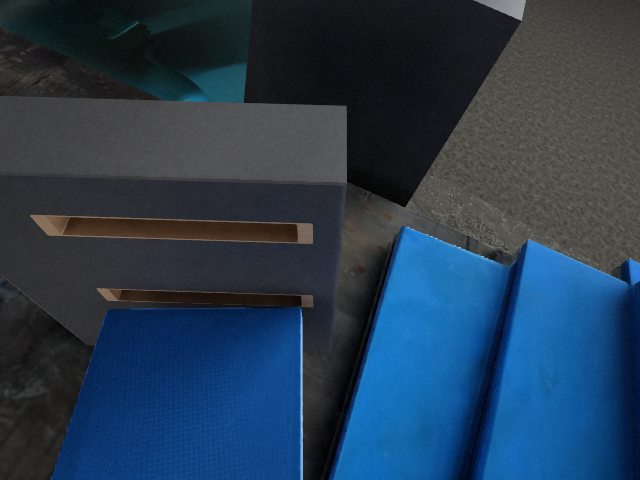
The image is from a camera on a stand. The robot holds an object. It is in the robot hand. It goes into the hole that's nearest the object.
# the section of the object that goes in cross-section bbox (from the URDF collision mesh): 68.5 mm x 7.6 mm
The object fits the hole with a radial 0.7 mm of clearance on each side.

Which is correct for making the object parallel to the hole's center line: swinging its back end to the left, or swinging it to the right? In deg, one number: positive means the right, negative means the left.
-1
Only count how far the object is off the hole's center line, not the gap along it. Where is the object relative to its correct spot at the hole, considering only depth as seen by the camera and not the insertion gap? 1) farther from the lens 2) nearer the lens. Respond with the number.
2
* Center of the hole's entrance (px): (207, 298)
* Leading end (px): (207, 310)
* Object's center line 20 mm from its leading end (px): (198, 366)
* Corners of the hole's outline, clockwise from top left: (108, 289), (301, 295), (301, 306), (117, 300)
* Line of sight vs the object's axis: 67°
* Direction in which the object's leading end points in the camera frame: [0.01, -0.83, 0.55]
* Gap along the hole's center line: 6.2 mm
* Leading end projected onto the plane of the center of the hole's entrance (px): (210, 294)
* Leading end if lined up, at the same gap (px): (204, 313)
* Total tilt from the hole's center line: 1°
